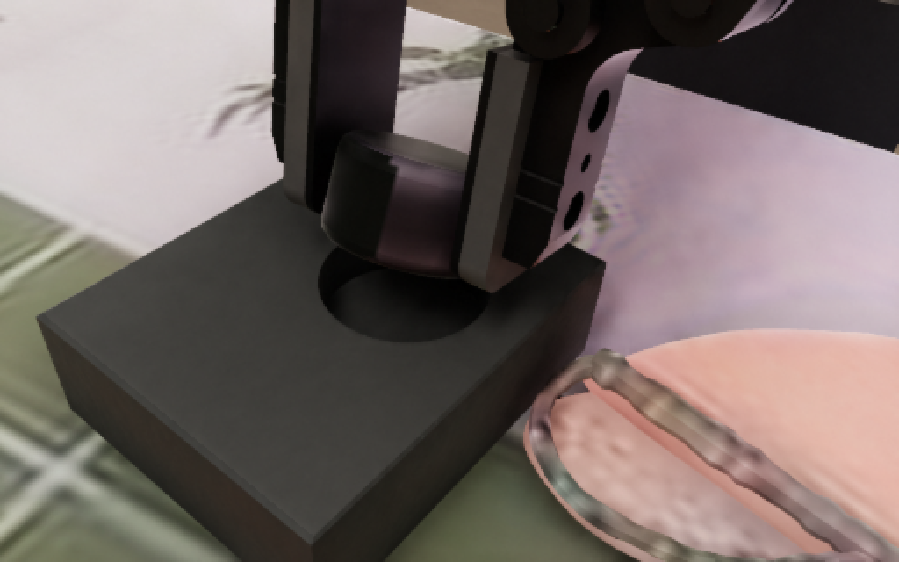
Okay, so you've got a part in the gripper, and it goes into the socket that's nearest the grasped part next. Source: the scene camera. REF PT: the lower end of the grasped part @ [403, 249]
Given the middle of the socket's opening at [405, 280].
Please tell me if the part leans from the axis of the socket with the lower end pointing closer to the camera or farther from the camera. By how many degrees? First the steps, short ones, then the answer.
If it were straight, the part would be seen about 50° from end-on
It's seen about 74° from end-on
Its upper end leans 74 - 50 = 24° farther from the camera, so its lower end points closer to the camera
So: closer, 24 degrees
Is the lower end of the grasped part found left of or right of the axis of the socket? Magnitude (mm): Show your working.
Lower end at [403, 249], socket at [405, 280]
Gap along the axis ≈ 6.6 mm
Pushed straight in, it lands at [402, 277]
Its miss has a component of 3.6 px left
Scale that way ≈ 5.57 px/mm
Offset = 3.6 / 5.57 = 0.6 mm
So: left, 0.6 mm
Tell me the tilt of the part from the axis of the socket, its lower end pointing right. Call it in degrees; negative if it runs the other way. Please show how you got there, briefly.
Lower end at [403, 249]
10 mm back along its center line: [417, 195]
If it were straight, that would be at [404, 203]
The difference has a component of 12.4 px right
At about 5.93 px/mm, that's 12.4 / 5.93 = 2.1 mm
Its upper end leans asin(2.1 / 10) = 12° that way, so its lower end points left
So: -12
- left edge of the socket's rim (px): [318, 276]
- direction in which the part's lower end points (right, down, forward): [-0.26, 0.92, 0.29]
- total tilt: 26 degrees
